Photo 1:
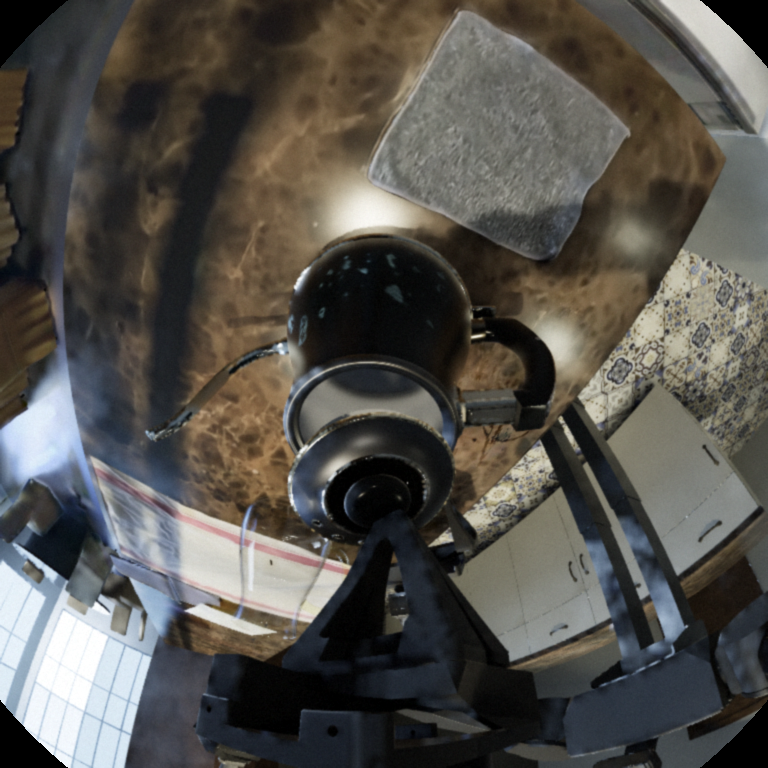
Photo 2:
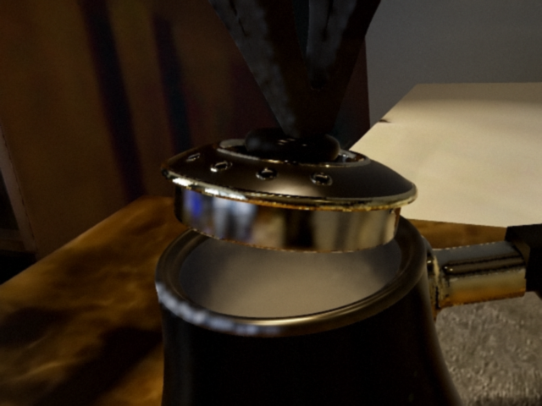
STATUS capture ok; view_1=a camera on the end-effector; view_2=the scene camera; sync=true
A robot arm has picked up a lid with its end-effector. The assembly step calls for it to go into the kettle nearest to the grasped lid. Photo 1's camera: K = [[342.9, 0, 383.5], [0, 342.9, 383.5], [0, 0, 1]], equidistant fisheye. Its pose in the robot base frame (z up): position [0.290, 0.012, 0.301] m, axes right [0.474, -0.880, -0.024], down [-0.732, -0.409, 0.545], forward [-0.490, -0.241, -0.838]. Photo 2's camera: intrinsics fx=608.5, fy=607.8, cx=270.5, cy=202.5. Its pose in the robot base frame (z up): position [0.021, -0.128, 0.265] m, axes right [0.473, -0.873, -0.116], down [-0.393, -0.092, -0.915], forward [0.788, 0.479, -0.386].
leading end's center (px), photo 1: (369, 470)
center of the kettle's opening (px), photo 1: (370, 437)
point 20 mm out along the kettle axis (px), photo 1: (367, 465)
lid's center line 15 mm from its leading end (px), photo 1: (374, 489)
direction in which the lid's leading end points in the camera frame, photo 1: [-0.18, -0.38, 0.91]
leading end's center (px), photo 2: (284, 219)
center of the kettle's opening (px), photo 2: (287, 246)
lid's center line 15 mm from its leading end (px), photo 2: (289, 173)
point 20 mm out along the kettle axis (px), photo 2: (281, 192)
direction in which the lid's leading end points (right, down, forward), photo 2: [-0.09, 0.97, 0.21]
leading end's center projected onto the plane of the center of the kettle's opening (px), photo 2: (289, 259)
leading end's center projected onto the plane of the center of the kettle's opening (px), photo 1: (371, 450)

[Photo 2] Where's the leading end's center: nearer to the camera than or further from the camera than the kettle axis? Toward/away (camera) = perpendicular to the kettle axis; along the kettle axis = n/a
nearer

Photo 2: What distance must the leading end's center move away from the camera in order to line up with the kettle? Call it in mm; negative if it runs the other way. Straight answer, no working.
+10

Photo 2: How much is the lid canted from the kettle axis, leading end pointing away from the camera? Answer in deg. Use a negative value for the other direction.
-10

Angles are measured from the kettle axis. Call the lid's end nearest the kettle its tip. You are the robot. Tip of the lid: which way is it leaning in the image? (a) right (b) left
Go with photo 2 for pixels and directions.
b

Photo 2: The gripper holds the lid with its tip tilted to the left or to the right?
The tip is tilted to the left.

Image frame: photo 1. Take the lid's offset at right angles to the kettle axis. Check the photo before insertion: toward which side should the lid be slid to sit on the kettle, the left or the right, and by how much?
The left, 1 mm

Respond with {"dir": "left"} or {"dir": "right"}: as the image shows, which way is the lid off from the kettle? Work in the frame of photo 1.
{"dir": "right"}
